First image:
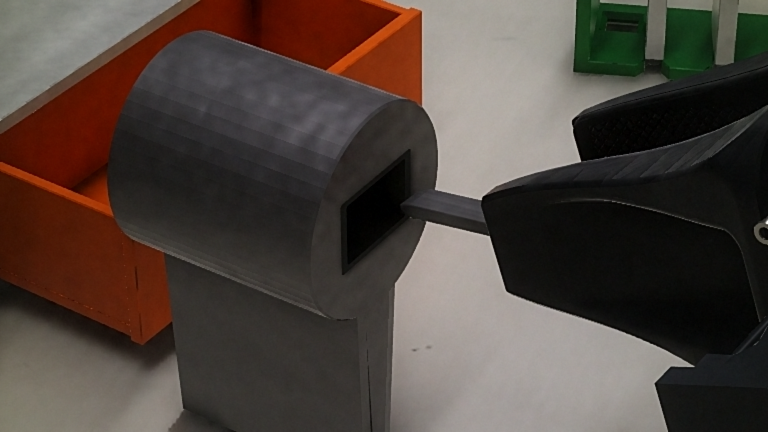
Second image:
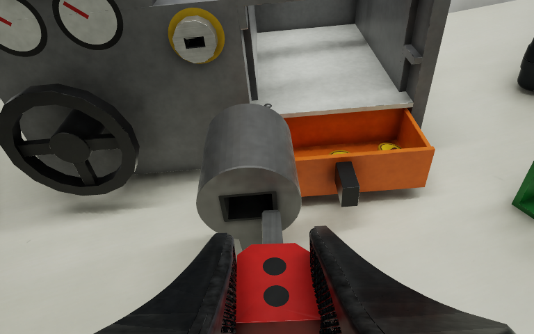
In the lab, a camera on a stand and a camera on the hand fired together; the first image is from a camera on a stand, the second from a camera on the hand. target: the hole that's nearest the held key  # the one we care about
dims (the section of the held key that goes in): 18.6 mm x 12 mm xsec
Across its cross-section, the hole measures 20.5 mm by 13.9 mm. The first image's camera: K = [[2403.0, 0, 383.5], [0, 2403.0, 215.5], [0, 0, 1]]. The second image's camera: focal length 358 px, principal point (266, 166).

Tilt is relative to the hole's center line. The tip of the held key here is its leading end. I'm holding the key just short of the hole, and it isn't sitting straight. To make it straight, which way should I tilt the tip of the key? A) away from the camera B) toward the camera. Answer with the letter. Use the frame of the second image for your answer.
B

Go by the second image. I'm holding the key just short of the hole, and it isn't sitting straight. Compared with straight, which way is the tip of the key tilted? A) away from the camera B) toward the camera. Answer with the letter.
A

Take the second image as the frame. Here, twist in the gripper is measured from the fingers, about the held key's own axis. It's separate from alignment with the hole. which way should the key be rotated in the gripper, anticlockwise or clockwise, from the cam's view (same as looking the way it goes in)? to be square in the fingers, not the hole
anticlockwise

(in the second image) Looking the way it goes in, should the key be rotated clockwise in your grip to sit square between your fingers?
No

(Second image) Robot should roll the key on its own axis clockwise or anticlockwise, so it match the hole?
anticlockwise

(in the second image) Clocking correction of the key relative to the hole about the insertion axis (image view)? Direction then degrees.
CCW 3.1 deg

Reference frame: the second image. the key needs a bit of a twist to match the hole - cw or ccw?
ccw

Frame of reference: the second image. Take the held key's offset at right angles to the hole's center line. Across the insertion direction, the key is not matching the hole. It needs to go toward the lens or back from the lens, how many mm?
Toward the lens, 1 mm.

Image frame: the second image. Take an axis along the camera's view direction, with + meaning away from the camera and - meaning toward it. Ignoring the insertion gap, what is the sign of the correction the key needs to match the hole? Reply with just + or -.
-

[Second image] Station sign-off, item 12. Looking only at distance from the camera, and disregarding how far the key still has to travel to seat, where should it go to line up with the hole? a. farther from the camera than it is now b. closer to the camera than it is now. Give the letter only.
b

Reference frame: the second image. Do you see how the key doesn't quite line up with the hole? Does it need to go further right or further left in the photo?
It needs to go further left.

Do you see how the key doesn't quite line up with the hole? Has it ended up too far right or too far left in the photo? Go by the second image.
It's ended up too far right.
